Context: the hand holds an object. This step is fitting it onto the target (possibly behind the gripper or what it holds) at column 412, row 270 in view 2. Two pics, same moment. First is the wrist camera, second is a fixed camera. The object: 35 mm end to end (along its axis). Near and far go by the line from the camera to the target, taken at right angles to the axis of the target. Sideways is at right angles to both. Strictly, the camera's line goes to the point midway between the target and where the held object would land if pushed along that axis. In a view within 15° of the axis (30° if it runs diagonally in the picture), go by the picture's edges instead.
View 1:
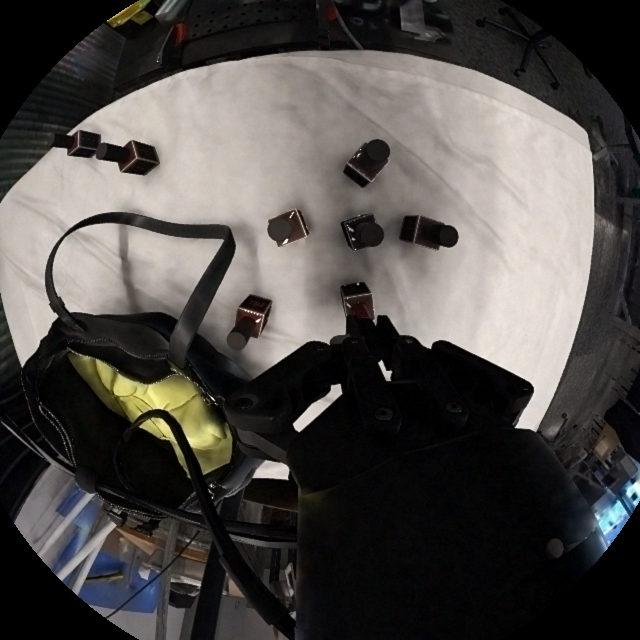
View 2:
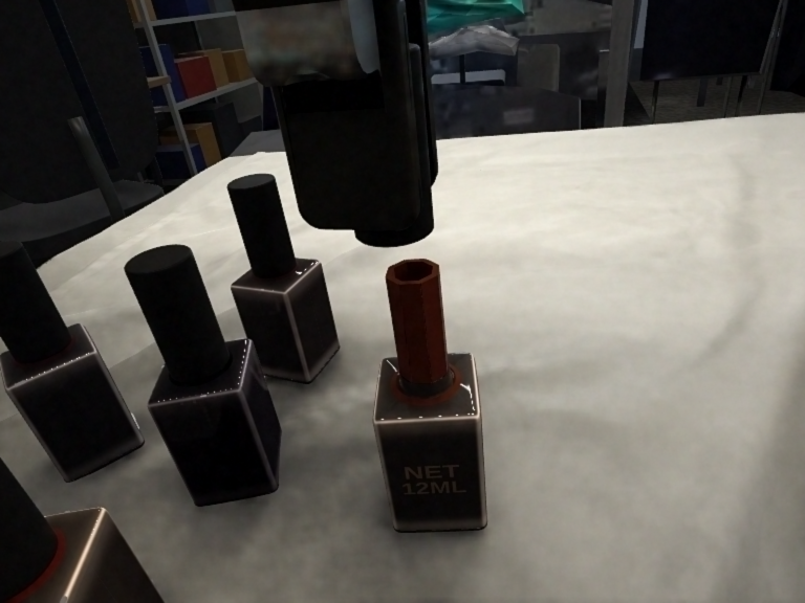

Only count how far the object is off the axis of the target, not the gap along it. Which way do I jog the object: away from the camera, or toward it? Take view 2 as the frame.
away
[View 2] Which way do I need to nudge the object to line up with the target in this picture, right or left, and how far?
Right, 2.8 mm
